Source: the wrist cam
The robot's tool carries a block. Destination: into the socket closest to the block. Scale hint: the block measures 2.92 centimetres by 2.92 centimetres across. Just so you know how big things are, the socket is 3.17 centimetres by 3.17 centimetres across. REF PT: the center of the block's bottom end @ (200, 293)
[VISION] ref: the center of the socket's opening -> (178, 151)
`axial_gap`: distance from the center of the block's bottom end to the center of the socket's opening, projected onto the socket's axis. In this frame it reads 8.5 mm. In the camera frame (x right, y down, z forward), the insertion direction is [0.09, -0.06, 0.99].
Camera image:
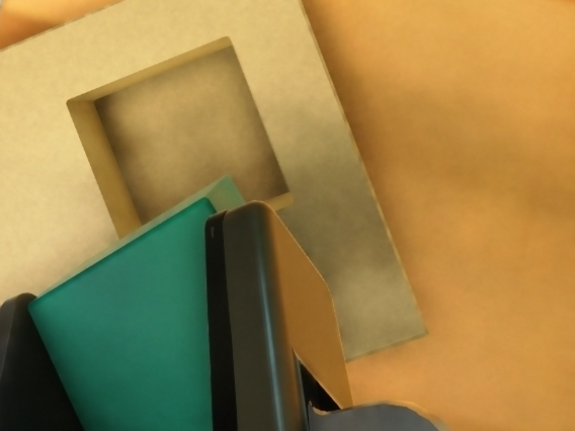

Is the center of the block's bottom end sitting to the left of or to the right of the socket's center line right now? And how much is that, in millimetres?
right, 5.0 mm
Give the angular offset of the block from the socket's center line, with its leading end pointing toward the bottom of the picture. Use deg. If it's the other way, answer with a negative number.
1
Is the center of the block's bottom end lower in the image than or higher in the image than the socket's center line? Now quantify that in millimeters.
lower, 22.9 mm
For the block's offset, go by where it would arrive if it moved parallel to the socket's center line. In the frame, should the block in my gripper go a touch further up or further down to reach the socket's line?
up
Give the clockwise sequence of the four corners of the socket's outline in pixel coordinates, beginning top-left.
(64, 100), (228, 34), (294, 203), (129, 264)
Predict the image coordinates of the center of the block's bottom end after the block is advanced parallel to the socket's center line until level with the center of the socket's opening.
(206, 279)
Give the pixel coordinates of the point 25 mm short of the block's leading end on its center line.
(174, 345)
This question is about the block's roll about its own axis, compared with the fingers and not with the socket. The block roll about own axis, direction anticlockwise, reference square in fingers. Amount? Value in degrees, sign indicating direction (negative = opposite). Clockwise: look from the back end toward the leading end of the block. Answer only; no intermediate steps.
7
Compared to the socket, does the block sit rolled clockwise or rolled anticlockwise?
anticlockwise
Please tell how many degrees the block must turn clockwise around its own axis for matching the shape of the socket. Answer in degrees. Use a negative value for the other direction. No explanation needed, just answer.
11
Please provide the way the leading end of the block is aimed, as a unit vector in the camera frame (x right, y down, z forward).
[0.10, -0.04, 0.99]
